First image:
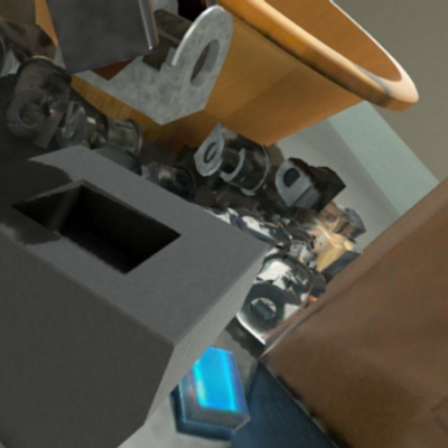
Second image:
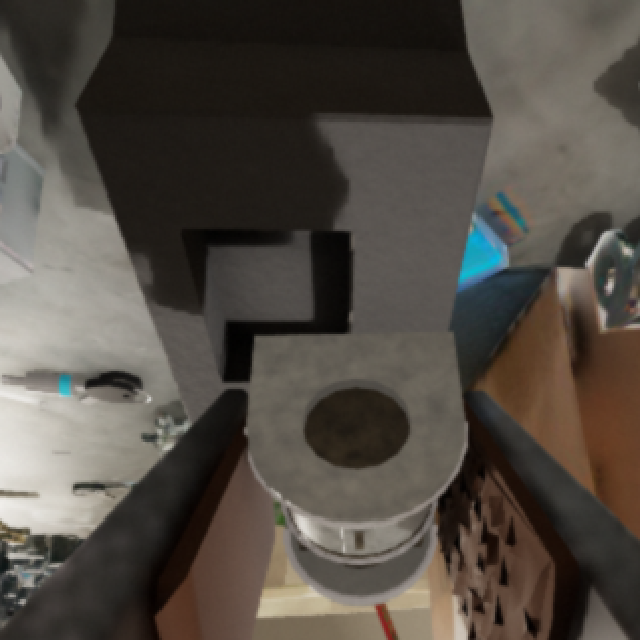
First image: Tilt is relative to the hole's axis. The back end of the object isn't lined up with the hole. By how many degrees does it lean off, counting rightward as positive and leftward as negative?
+4°
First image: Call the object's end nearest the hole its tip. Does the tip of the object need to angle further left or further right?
Further right
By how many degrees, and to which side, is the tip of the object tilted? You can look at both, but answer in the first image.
4° to the left
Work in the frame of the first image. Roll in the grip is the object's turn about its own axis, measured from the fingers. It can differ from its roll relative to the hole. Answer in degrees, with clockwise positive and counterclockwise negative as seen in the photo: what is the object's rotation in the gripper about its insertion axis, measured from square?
-2°
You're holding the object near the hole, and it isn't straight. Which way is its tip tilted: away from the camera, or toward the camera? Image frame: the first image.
away
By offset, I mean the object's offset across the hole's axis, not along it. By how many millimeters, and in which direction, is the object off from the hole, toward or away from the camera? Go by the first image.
19 mm away from the camera
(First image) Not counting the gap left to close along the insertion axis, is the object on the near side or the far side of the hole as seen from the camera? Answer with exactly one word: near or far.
far
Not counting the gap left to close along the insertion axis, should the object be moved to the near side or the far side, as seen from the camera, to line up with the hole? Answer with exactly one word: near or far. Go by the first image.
near
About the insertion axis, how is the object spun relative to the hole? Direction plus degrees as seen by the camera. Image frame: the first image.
CCW 3°
